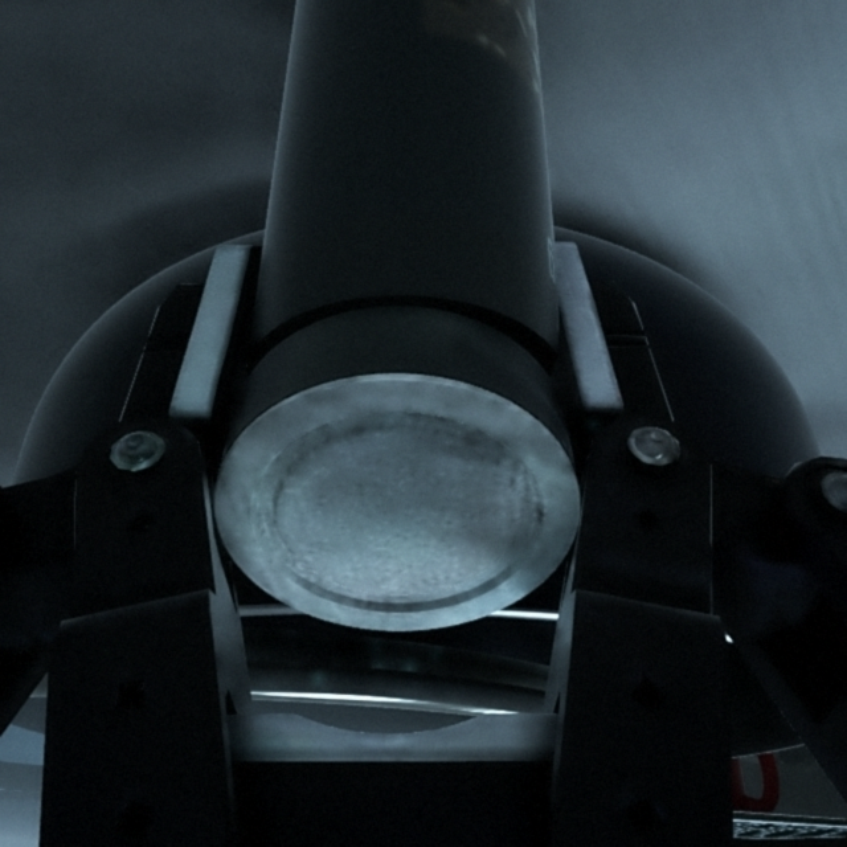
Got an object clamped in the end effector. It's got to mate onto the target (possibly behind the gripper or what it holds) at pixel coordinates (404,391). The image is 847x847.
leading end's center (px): (399, 446)
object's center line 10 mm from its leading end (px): (397, 504)
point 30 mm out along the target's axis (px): (396, 624)
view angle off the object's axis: 42°
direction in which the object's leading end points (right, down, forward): [0.00, -0.65, 0.76]
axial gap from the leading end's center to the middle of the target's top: 7.9 mm
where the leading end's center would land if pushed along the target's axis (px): (401, 391)
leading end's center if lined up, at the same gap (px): (402, 446)
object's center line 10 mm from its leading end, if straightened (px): (396, 521)
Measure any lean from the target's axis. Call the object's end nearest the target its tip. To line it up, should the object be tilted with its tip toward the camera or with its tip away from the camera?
Tilt it 21° with its tip toward the camera.
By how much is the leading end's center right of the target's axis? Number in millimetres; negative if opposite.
-0.4
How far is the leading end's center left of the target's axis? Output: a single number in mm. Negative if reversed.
0.4
